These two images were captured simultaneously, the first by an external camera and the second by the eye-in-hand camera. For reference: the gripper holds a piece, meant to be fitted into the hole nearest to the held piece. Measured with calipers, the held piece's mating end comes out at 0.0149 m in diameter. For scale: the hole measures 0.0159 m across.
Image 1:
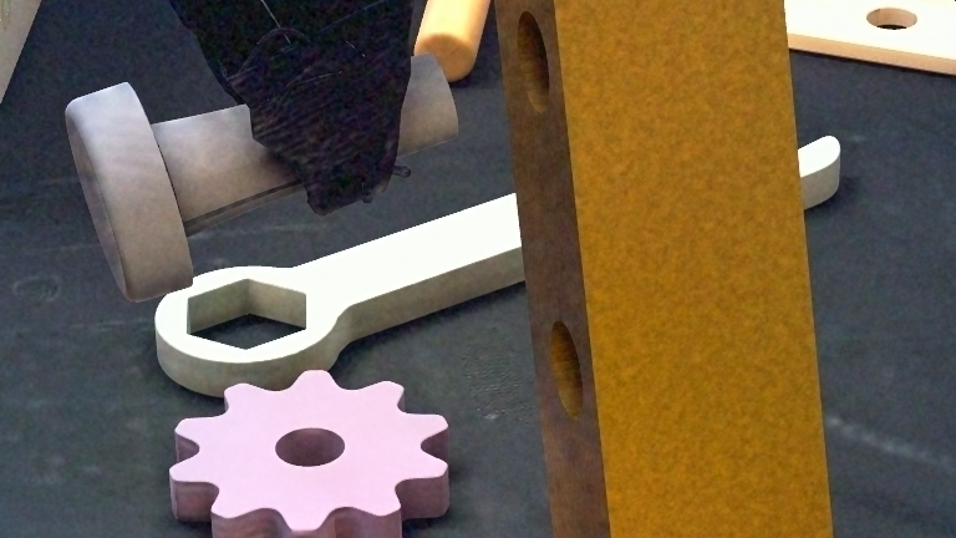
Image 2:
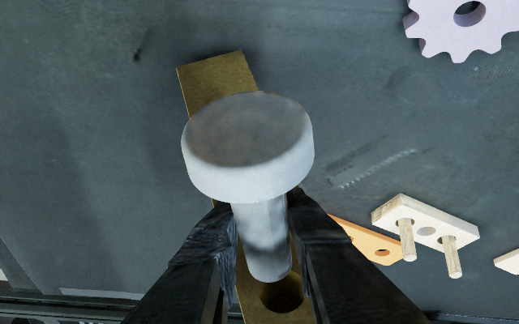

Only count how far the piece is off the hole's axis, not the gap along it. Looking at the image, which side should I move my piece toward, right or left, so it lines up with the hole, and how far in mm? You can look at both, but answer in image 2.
Right, 2.3 mm
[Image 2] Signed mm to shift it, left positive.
-2.3 mm
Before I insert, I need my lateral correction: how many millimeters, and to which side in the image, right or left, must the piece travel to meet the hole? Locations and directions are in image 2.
2.3 mm, right
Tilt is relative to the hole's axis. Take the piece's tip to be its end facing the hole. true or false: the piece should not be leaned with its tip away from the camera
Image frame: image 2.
false
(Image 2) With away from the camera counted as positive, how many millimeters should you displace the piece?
-2.3 mm
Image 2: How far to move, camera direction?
2.3 mm toward the camera.
